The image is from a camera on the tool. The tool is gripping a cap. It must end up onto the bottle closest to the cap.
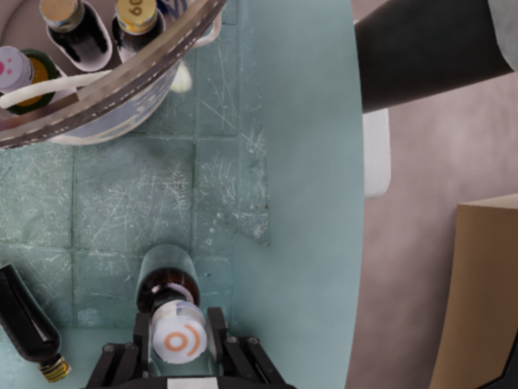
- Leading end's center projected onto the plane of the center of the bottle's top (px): [176, 316]
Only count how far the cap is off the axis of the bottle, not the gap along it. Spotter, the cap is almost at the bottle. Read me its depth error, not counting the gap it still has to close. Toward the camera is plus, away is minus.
+1.9 mm
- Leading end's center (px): [177, 325]
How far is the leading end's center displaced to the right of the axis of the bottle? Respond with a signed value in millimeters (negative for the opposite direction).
2.7
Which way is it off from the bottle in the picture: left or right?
Right
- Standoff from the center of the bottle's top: 12.6 mm
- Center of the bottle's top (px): [172, 319]
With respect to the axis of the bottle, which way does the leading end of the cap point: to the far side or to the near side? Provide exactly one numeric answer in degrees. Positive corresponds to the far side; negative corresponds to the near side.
0
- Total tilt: 0°
